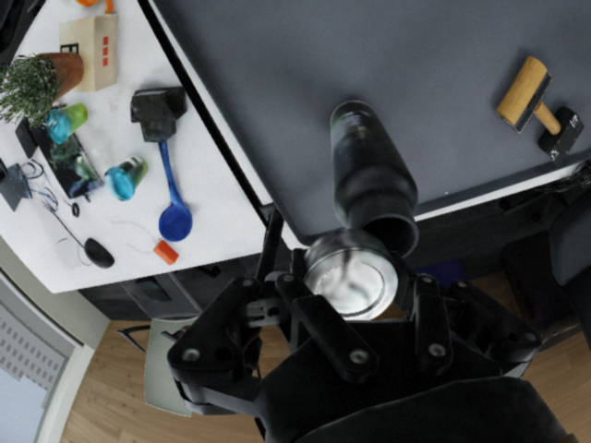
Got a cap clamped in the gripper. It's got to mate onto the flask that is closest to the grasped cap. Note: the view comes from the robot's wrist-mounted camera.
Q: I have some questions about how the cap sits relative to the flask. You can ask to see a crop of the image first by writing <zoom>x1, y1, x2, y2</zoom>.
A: <zoom>220, 130, 450, 360</zoom>
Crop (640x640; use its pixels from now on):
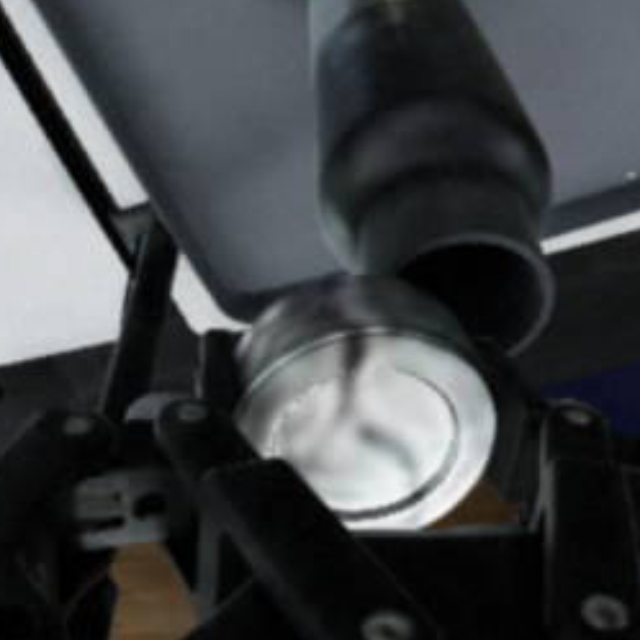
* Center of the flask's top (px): (461, 310)
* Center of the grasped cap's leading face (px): (351, 386)
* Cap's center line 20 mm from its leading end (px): (365, 440)
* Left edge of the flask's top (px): (365, 324)
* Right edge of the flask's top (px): (556, 295)
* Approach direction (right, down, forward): [0.10, -0.63, 0.77]
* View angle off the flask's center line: 45°
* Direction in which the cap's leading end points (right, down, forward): [0.03, -0.39, 0.92]

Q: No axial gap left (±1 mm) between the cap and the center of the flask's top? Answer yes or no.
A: No
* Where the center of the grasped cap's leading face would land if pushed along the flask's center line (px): (347, 317)
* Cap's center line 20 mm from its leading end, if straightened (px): (354, 459)

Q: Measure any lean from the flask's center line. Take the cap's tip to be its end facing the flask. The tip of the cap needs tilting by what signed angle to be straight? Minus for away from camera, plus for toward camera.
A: +15°

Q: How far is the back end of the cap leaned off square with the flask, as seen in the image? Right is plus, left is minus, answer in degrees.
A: 8°

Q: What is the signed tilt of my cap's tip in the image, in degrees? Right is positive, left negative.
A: -8°

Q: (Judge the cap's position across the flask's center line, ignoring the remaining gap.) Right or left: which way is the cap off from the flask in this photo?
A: It's off to the left.

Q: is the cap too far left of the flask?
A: yes
